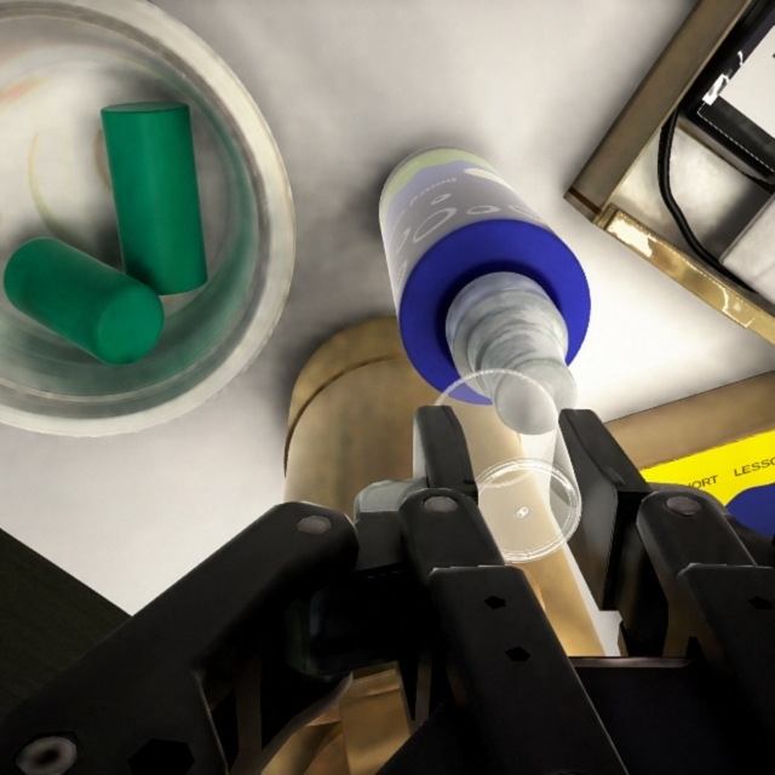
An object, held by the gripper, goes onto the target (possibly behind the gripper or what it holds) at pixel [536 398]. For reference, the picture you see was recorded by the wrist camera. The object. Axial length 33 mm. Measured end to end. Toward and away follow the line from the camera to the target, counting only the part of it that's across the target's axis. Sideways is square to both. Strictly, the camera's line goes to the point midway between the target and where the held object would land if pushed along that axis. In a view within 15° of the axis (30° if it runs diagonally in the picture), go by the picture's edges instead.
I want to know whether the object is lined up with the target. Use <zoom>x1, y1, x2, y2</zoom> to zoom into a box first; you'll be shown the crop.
<zoom>320, 240, 640, 560</zoom>
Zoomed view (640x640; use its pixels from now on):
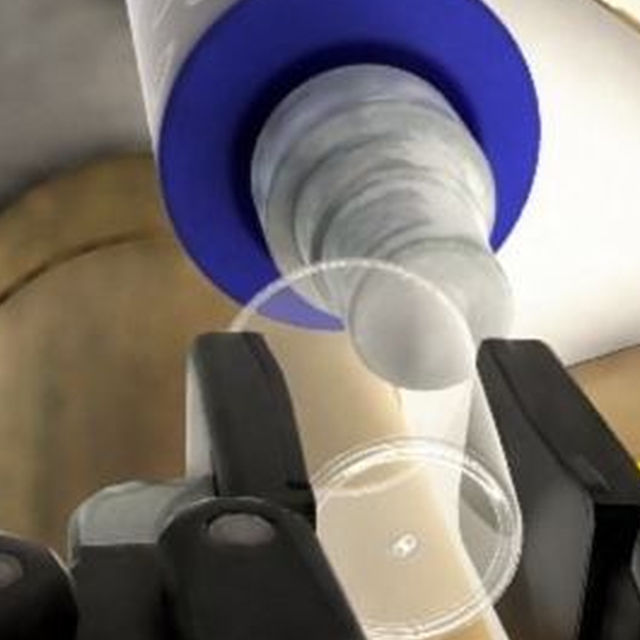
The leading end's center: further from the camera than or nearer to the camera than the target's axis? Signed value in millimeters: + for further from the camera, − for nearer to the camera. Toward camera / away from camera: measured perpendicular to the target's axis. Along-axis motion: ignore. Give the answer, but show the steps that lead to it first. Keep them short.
Leading end at [345, 379], target at [432, 317]
Gap along the axis ≈ 1.4 mm
Pushed straight on, it lands at [343, 373]
Its miss has a component of 17.6 px further from the camera
Scale that way ≈ 8.58 px/mm
Offset = 17.6 / 8.58 = 2.1 mm
Answer: 2.1
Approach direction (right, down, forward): [-0.05, -0.40, 0.92]
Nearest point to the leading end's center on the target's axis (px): [435, 322]
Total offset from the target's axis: 11.0 mm
